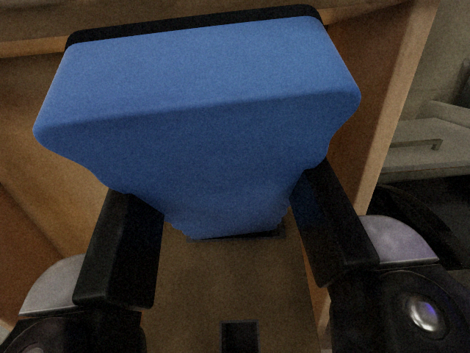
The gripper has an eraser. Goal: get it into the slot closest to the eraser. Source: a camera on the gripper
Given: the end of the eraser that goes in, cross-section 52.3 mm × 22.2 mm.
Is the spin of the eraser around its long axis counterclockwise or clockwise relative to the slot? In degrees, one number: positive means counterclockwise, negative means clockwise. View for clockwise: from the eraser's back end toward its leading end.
4
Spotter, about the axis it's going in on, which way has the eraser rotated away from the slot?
Counterclockwise
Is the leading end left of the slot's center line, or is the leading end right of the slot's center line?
left
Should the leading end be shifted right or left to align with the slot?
right
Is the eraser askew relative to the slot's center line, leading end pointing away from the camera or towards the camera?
away
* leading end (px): (232, 217)
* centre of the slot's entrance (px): (235, 218)
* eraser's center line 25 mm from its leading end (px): (229, 205)
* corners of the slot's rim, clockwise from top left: (193, 201), (275, 197), (280, 236), (191, 240)
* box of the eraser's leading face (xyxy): [194, 196, 273, 240]
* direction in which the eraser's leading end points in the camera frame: [0.05, 0.44, 0.90]
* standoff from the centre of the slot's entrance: 2.2 mm
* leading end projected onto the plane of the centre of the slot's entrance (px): (232, 218)
